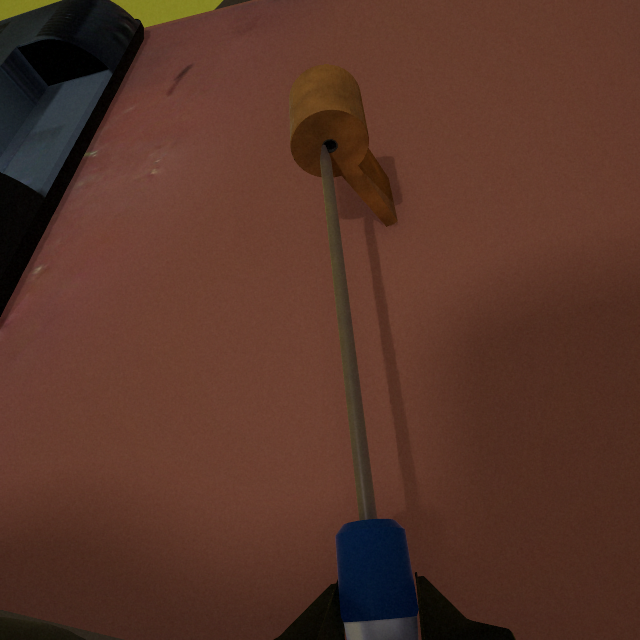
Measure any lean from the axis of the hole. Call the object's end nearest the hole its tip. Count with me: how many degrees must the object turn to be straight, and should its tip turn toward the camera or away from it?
3.0 degrees, away from the camera.

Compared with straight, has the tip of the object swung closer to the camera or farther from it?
closer

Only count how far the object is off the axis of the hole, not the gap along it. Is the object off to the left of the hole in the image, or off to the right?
It's off to the left.

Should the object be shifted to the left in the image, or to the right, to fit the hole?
It should be shifted to the right.
